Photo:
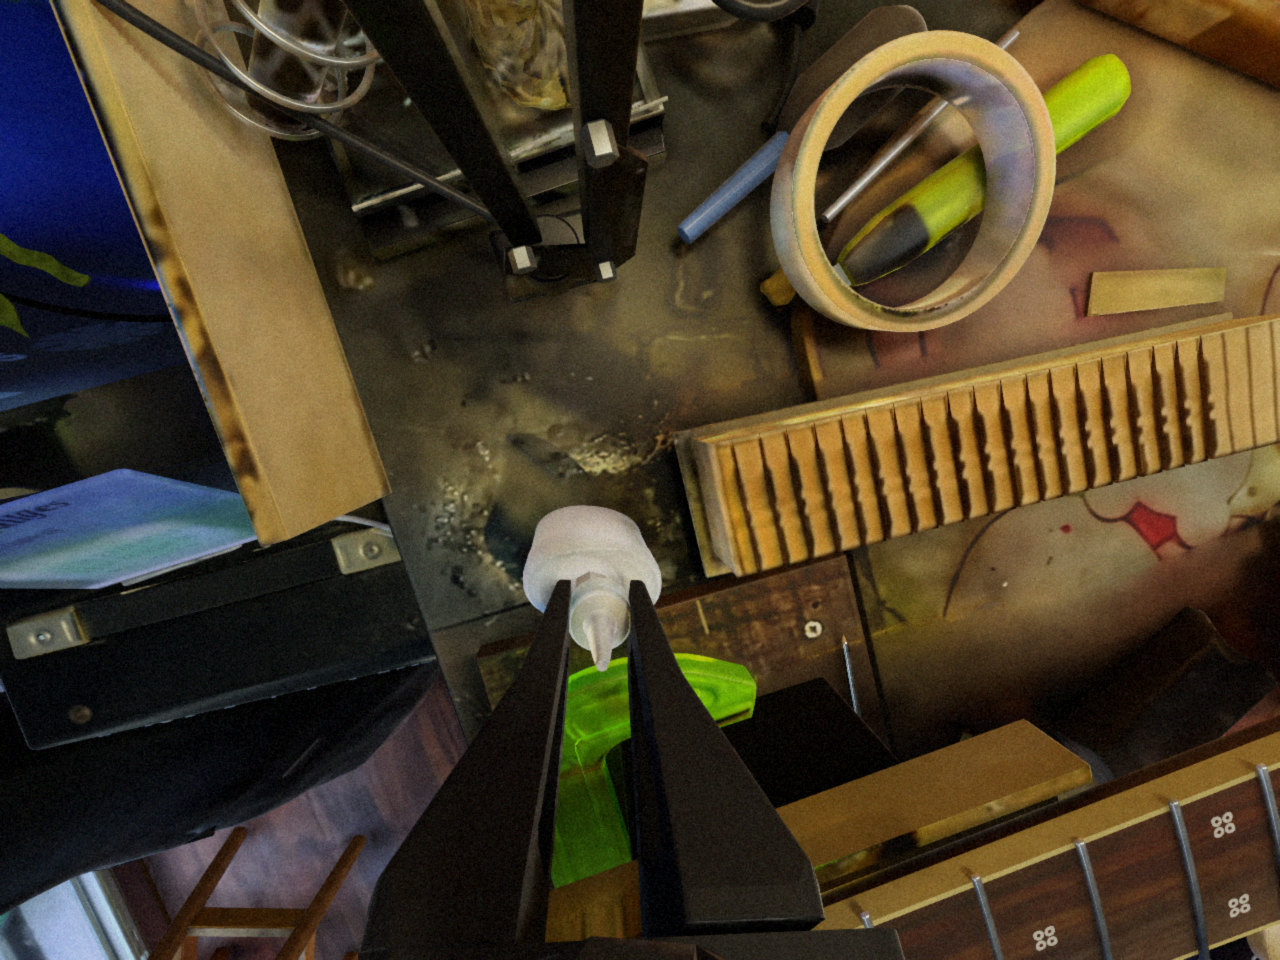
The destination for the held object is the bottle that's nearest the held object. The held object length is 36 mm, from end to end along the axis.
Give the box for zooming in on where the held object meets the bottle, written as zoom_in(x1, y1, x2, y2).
zoom_in(510, 530, 670, 690)
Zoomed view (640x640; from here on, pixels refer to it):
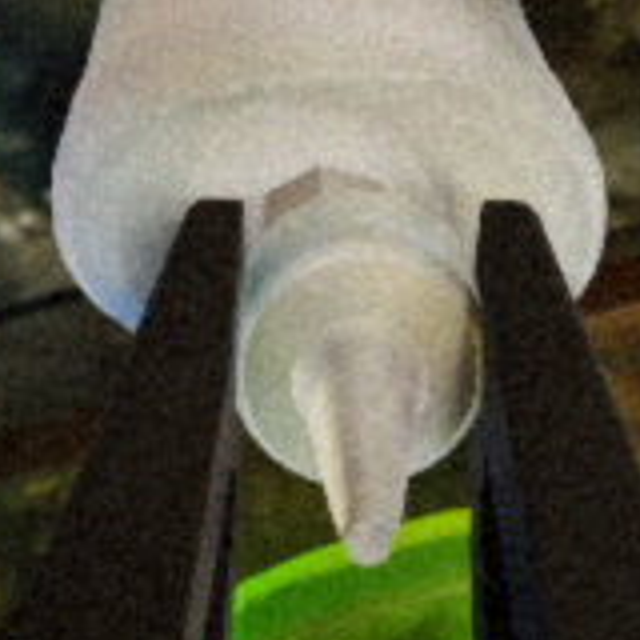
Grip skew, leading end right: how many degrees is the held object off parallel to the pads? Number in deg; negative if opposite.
0
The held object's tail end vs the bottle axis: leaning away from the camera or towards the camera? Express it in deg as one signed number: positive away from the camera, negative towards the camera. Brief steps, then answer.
If it were straight, the held object would be seen about 20° from end-on
It's seen about 19° from end-on
Its tail end leans 20 - 19 = 1° towards the camera, so its leading end points away from the camera
=> -1
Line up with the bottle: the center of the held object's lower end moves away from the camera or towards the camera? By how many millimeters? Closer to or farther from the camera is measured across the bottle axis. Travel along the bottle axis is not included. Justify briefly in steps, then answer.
Leading end at (357, 309), bottle at (329, 277)
Gap along the axis ≈ 15.1 mm
Pushed straight on, it lands at (351, 237)
Its miss has a component of 38.3 px towards the camera
Scale that way ≈ 13.14 px/mm
Offset = 38.3 / 13.14 = 2.9 mm
=> away, 2.9 mm
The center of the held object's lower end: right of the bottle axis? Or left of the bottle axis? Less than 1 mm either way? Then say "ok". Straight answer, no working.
right
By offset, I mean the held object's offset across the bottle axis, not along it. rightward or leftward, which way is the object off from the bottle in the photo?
rightward
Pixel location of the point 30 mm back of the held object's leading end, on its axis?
(366, 499)
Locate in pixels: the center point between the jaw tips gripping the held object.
(360, 250)
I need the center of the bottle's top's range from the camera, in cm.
17.0 cm
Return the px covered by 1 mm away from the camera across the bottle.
13.1
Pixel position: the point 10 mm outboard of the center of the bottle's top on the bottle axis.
(332, 326)
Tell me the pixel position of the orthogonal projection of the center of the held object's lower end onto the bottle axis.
(333, 353)
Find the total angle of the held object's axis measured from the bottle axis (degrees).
1°
